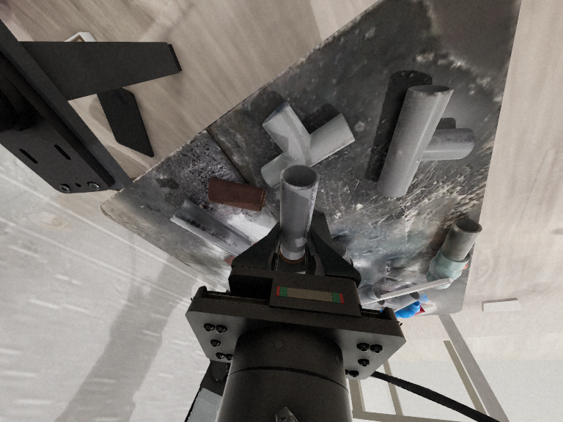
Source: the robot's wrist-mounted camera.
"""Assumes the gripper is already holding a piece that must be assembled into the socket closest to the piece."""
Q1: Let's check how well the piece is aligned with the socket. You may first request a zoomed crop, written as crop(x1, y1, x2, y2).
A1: crop(210, 190, 320, 300)
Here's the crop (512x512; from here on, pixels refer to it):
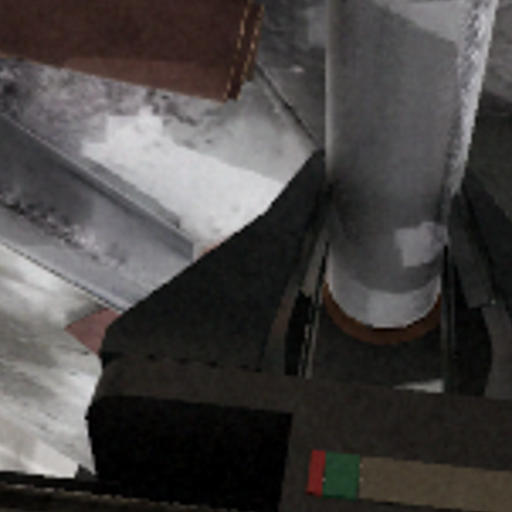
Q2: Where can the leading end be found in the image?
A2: (384, 275)
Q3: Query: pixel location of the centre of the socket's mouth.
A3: (392, 279)
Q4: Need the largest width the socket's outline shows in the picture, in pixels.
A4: 115 px
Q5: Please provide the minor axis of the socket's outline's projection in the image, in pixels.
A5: 95 px
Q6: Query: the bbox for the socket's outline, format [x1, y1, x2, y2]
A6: [336, 233, 449, 331]
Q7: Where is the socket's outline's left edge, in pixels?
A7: (337, 298)
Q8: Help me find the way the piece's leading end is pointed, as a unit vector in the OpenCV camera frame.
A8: [0.00, 0.67, 0.74]
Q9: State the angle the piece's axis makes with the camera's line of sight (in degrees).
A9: 31 degrees
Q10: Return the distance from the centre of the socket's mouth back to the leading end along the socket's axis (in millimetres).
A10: 8.6 mm
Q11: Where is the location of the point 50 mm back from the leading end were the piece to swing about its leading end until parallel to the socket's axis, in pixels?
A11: (331, 124)
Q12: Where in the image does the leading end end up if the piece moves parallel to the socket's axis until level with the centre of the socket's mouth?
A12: (391, 296)
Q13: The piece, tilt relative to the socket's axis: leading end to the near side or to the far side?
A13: Far side
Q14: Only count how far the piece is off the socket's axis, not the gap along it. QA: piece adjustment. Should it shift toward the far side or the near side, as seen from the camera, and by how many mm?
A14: Far side, 4.5 mm
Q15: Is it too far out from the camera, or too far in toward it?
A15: Too far in toward the camera, 4.5 mm.
